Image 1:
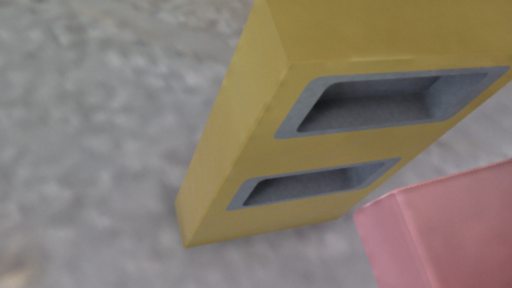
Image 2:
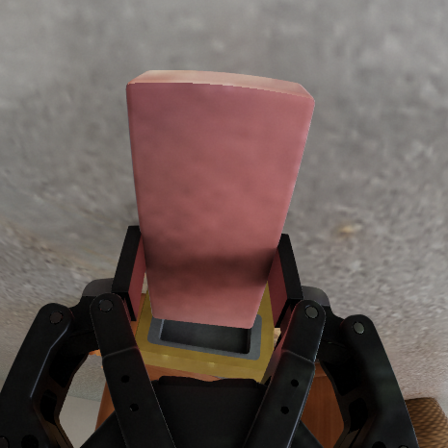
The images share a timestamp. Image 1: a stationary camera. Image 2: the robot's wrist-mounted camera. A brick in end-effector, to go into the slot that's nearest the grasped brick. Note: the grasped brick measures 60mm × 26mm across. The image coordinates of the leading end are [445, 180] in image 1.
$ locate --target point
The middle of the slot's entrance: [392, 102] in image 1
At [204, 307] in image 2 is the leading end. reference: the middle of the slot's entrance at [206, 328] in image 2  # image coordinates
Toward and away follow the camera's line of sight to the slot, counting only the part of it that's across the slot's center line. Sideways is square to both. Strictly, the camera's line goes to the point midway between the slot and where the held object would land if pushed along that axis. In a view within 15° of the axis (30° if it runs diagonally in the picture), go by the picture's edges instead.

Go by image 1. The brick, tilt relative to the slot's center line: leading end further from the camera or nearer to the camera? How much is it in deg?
nearer, 7°

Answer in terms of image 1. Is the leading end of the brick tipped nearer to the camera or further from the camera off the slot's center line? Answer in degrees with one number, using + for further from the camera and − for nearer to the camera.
-7

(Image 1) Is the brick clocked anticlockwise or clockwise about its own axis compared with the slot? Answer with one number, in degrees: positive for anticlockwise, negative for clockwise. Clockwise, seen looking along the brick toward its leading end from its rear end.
+1

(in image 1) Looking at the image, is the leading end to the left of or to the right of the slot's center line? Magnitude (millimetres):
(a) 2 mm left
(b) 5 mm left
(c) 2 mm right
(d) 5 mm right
d

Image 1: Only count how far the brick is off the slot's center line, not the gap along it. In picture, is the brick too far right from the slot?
Yes
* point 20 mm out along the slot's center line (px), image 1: [416, 154]
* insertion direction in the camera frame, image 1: [-0.27, -0.87, 0.41]
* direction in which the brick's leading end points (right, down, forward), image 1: [-0.30, -0.91, 0.28]
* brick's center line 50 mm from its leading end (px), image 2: [208, 246]
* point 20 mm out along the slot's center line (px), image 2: [210, 314]
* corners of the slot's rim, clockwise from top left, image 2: [166, 302], [252, 317], [249, 354], [157, 339]
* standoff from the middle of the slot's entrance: 31 mm
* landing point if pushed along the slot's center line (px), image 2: [199, 329]
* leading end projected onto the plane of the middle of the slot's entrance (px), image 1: [407, 98]

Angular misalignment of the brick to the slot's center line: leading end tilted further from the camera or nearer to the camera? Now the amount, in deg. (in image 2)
nearer, 6°

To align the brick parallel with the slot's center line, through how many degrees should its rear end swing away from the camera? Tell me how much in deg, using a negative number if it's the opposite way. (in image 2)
-6
